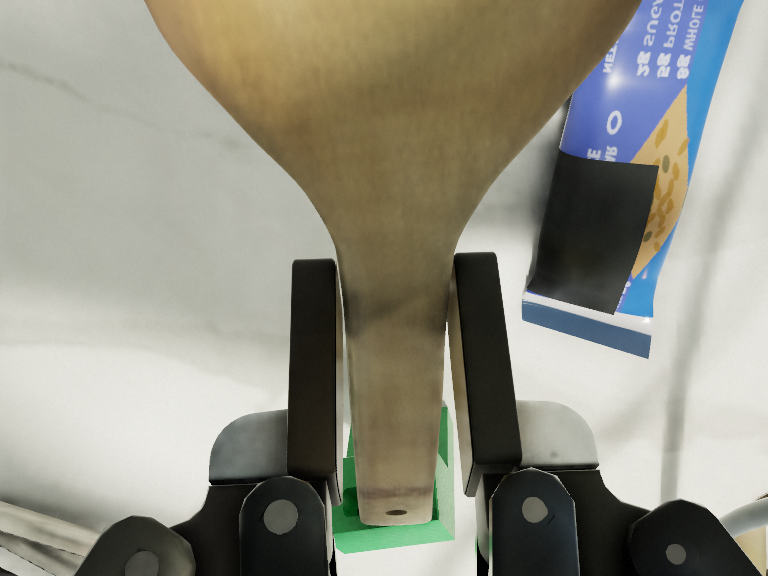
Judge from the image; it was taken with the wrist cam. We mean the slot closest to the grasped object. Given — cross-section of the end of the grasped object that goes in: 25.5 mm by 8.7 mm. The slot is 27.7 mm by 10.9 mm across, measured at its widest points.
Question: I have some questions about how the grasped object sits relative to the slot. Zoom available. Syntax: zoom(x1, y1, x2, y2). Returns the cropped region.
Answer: zoom(190, 256, 510, 576)
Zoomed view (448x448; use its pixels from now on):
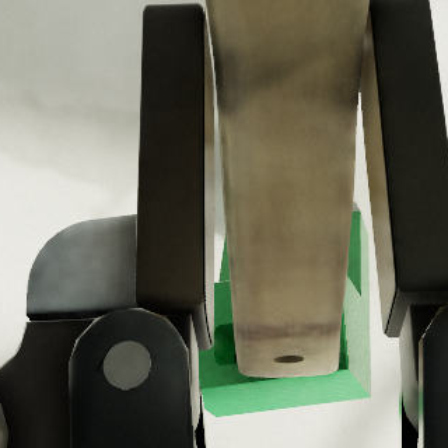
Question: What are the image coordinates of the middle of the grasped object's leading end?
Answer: (289, 361)
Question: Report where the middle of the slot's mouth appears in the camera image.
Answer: (264, 338)
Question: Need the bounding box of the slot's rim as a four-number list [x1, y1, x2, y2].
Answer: [213, 311, 316, 366]
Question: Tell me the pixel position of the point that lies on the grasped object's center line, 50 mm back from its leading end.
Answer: (289, 302)
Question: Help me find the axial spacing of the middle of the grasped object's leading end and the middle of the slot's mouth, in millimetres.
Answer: 1.1 mm
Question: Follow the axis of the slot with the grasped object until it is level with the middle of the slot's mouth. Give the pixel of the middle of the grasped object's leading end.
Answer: (290, 362)
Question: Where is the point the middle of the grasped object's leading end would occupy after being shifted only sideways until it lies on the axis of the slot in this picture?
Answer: (262, 337)
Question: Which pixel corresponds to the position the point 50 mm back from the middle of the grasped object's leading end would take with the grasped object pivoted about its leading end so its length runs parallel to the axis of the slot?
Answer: (229, 299)
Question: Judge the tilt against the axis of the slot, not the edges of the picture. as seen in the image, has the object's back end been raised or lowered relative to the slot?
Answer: it's been lowered.
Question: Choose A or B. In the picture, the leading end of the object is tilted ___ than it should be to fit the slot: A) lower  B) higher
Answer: B
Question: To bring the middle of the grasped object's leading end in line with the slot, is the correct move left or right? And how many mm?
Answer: left, 7.2 mm
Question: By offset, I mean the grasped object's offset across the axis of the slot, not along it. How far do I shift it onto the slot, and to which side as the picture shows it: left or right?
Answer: 7.2 mm to the left
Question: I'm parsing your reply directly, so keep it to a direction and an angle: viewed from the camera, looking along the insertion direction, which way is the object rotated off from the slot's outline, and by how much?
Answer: clockwise 2°
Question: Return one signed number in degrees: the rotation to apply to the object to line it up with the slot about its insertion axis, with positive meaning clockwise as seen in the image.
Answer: -2
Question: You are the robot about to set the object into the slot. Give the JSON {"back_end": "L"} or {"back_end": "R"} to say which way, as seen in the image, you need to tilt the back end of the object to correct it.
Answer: {"back_end": "L"}
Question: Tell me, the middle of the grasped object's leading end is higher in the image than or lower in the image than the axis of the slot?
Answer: lower
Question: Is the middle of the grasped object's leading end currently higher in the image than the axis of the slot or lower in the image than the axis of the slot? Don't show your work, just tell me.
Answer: lower
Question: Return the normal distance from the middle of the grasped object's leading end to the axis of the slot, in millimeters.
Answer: 9.9 mm
